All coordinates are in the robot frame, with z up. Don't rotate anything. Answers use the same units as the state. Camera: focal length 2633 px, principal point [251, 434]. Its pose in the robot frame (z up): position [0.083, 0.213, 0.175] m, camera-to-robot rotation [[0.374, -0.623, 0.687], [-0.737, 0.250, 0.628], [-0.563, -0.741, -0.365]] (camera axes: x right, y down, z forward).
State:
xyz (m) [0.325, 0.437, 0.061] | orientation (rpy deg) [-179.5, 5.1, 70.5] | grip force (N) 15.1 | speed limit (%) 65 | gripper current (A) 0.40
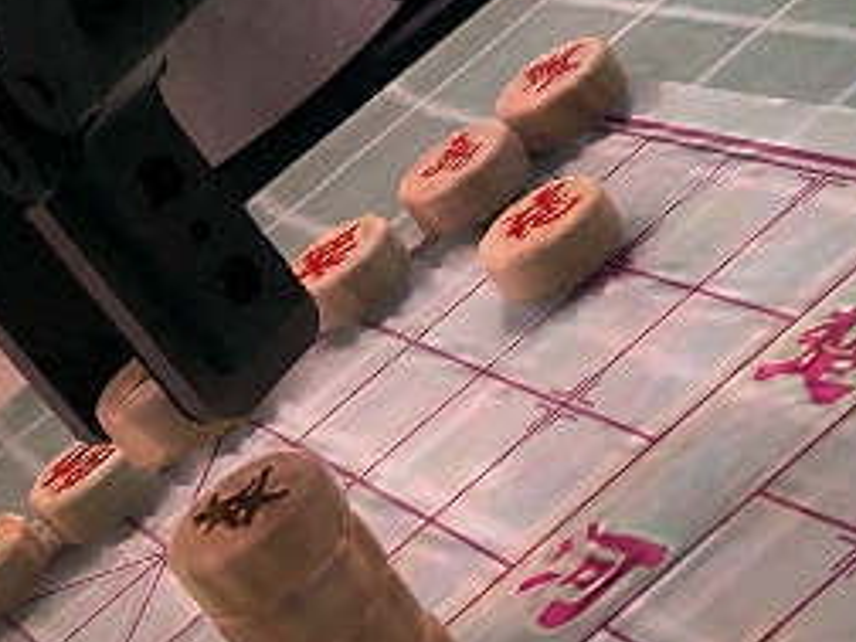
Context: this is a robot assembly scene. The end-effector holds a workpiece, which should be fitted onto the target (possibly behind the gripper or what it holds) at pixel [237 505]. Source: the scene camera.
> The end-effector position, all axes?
[0.325, 0.437, 0.061]
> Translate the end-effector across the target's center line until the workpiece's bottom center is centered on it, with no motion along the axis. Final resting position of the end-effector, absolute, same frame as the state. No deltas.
[0.323, 0.442, 0.061]
